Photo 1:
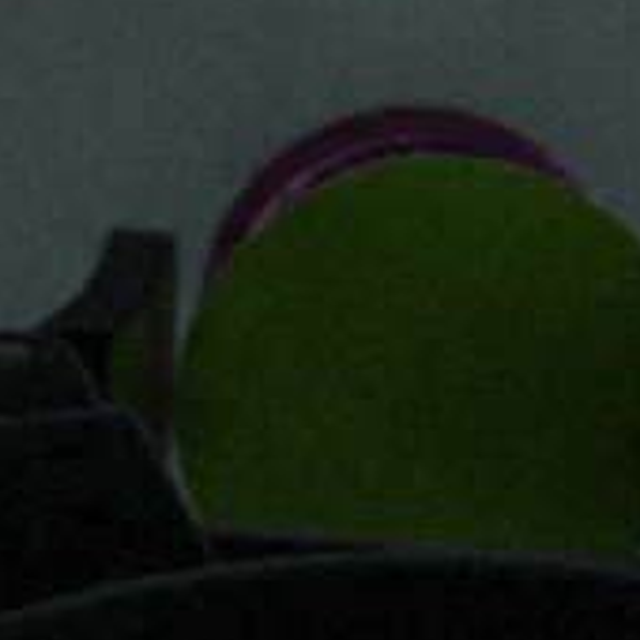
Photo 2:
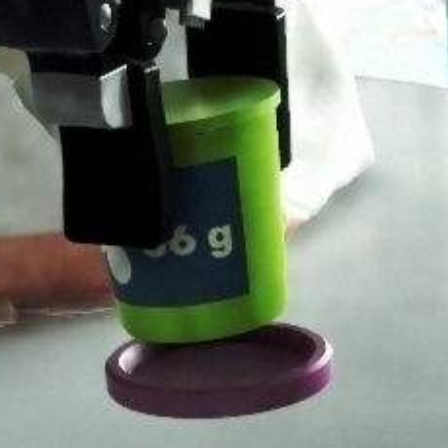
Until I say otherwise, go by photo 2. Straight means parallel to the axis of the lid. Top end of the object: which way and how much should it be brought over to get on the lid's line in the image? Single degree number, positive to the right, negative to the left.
4°
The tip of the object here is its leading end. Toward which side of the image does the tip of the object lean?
Right
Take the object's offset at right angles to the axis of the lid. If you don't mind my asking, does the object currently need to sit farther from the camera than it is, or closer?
closer
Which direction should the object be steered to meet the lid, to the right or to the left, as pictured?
It should be steered to the right.
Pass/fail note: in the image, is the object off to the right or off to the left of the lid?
Off to the left
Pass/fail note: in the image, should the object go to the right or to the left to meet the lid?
To the right
